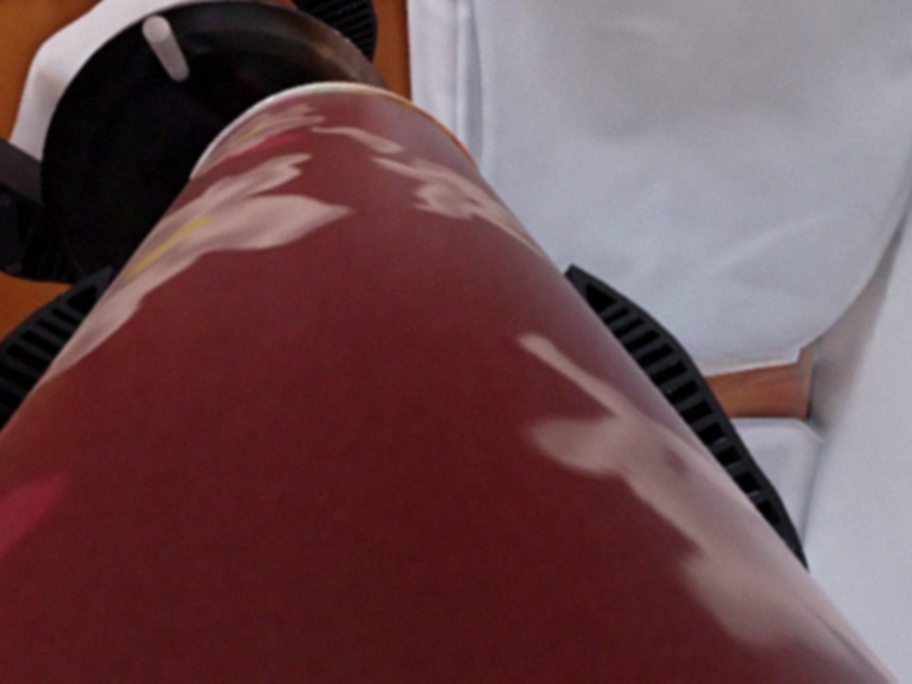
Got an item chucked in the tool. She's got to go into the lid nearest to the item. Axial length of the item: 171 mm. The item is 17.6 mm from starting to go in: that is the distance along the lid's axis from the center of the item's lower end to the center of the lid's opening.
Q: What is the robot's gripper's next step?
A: Swing the item's tail end 7 degrees right, pivoting on its leading end. Shift the item 21.3 mm left and 4.5 mm closer to the camera. Then slide it straight in.

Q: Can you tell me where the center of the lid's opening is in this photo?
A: [236, 199]

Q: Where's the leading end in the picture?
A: [336, 223]

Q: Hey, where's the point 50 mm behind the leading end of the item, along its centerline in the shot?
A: [338, 335]

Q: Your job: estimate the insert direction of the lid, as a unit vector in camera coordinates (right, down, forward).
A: [-0.14, -0.33, 0.93]

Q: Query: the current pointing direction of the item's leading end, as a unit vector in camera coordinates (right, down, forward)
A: [-0.02, -0.33, 0.94]

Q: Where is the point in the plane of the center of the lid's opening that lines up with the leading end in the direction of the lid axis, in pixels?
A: [326, 197]

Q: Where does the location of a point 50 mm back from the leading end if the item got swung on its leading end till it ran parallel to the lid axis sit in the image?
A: [377, 332]
